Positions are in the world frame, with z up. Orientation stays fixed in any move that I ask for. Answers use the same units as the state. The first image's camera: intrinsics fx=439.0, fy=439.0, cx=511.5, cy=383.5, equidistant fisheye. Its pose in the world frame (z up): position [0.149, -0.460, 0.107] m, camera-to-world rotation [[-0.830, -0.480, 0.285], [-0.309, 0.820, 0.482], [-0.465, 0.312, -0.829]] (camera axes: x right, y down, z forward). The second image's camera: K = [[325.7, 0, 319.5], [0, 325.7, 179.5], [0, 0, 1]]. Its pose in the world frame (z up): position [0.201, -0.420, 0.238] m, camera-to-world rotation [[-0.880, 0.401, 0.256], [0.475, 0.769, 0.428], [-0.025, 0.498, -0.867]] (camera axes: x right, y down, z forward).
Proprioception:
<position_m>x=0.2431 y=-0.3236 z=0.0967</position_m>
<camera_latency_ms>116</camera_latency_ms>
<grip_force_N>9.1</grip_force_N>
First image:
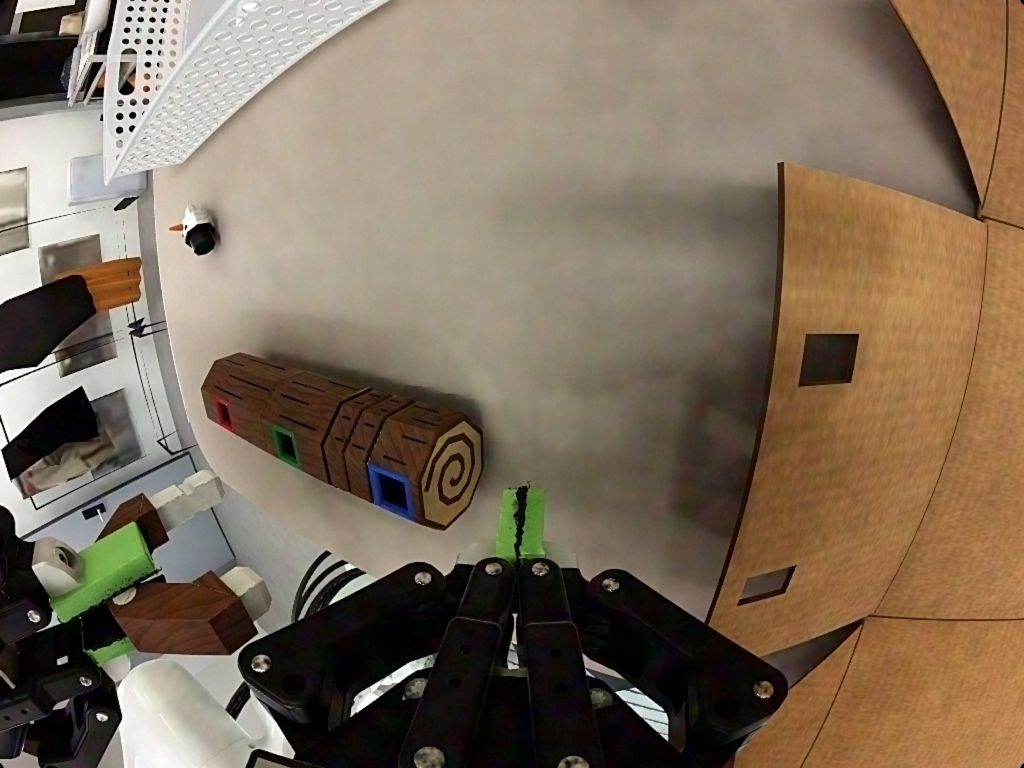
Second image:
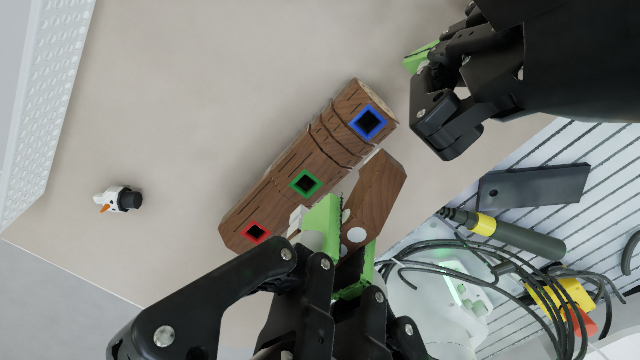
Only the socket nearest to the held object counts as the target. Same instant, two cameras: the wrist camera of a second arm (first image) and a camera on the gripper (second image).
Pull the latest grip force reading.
9.1 N
